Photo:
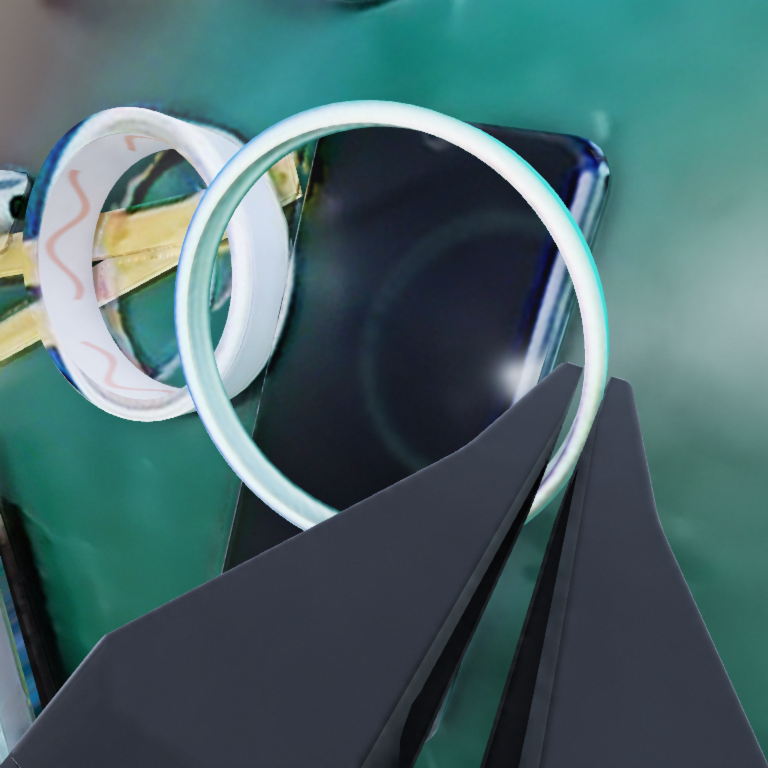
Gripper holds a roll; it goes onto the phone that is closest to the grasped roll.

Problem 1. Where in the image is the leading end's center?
(374, 346)

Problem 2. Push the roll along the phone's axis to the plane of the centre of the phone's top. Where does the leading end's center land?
(440, 346)

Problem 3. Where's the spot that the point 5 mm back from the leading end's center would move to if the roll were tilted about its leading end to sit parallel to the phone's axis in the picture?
(362, 346)

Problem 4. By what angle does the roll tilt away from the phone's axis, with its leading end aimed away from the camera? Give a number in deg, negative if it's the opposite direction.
+1

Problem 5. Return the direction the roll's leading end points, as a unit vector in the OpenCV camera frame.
[0.38, -0.29, 0.88]

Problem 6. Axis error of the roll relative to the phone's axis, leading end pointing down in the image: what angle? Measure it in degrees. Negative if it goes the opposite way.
-14

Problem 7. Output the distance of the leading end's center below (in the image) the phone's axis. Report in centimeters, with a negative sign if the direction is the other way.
-1.8

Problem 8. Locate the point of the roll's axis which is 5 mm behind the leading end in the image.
(364, 353)

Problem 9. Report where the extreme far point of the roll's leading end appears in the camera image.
(210, 380)

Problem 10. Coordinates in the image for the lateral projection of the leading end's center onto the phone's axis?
(294, 451)

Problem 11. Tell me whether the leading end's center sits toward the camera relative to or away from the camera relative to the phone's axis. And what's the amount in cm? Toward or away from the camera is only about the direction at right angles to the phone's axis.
2.2 cm toward

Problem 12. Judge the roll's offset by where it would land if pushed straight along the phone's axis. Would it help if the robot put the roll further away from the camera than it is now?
Yes
